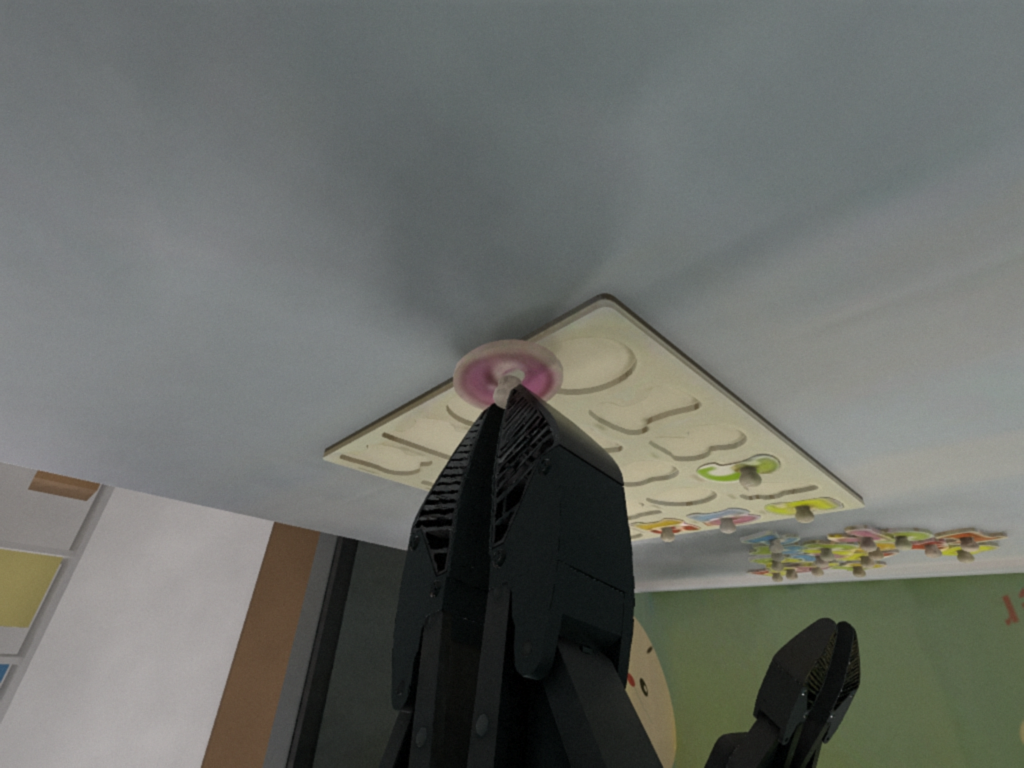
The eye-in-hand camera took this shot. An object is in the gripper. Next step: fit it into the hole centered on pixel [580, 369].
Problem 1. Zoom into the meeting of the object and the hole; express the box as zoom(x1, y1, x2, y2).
zoom(320, 170, 800, 650)
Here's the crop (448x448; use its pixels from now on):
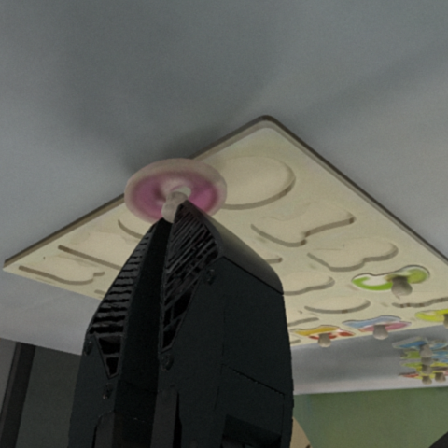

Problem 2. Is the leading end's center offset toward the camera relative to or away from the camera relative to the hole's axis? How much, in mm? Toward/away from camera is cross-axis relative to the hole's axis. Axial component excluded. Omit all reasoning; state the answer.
6 mm toward

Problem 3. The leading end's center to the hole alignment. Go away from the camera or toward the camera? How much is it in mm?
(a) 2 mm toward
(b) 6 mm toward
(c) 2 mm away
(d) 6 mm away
d

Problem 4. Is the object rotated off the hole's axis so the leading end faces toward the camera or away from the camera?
away

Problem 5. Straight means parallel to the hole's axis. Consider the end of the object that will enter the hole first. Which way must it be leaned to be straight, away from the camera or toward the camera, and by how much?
Toward the camera, 7°
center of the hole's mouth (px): (242, 185)
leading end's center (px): (174, 192)
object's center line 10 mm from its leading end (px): (172, 211)
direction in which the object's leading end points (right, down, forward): [0.06, -0.80, 0.60]
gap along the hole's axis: 8 mm
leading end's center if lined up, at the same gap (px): (243, 201)
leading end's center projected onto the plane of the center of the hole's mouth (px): (175, 176)
